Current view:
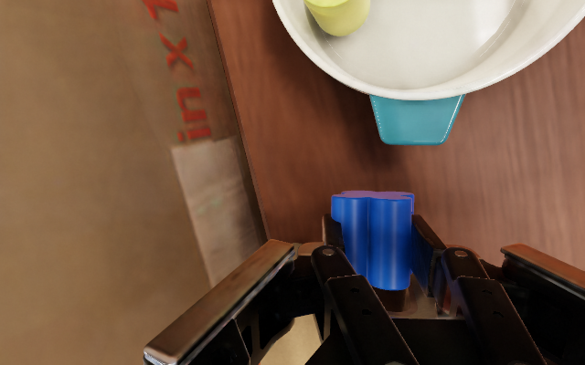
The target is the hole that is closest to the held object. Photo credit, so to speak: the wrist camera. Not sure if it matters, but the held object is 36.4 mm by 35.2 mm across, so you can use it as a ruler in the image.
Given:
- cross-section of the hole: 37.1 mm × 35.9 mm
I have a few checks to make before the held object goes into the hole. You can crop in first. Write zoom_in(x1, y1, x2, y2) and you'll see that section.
zoom_in(280, 160, 470, 350)
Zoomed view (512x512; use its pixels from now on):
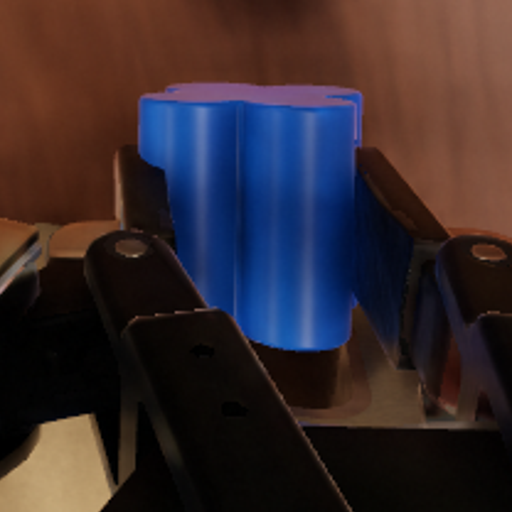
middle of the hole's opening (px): [245, 344]
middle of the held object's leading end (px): [249, 309]
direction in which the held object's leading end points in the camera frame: [0.00, 1.00, 0.07]
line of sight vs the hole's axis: 61°
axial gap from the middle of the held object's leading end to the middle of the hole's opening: 8.0 mm
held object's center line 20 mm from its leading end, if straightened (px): [261, 207]
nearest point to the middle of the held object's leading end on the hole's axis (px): [250, 305]
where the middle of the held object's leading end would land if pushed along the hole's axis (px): [244, 348]
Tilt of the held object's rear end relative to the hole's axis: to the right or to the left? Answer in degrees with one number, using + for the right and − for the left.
-5
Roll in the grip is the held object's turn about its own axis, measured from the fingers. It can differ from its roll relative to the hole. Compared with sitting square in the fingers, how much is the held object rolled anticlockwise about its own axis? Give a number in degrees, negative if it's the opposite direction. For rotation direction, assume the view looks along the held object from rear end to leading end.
-19
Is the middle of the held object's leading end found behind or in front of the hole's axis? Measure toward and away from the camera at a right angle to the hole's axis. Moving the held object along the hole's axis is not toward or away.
in front
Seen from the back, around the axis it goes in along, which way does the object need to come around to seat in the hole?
Counterclockwise
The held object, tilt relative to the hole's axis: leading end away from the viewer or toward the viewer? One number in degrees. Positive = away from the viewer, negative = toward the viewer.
-8
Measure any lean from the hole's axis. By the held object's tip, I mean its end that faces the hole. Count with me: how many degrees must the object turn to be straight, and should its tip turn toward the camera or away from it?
8 degrees, away from the camera.
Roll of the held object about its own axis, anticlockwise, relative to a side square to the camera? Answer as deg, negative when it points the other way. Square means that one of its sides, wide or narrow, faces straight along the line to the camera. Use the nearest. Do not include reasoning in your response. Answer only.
-9
